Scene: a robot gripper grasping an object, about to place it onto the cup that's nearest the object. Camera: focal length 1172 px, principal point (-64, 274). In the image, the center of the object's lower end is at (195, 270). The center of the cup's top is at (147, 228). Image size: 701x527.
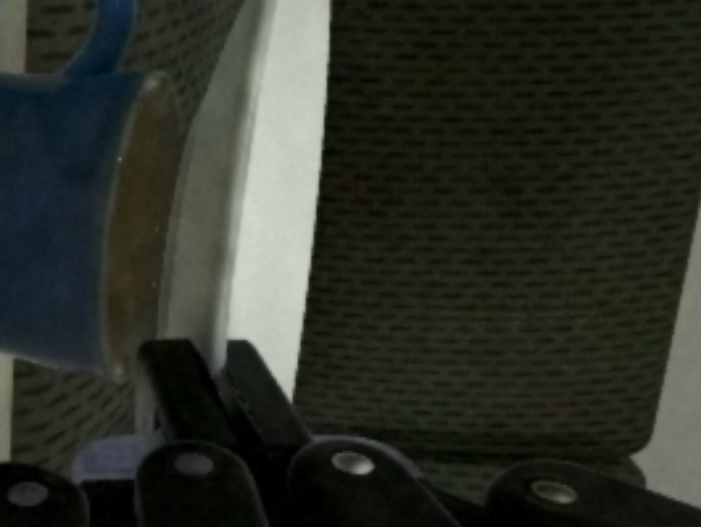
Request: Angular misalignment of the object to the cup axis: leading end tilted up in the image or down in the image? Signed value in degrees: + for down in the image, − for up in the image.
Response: 0.4
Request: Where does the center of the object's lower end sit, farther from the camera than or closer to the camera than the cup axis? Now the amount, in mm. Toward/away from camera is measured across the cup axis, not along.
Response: Unclear from this view: probably between 7.0 mm closer and 4.0 mm farther. A closer look or another angle would help.
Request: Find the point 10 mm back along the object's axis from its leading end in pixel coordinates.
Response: (248, 276)
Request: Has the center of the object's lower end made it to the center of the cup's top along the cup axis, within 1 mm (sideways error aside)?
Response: No
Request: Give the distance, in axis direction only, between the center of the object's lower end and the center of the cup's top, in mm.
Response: 11.3
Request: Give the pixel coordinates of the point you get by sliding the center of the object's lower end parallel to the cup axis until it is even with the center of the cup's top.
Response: (137, 263)
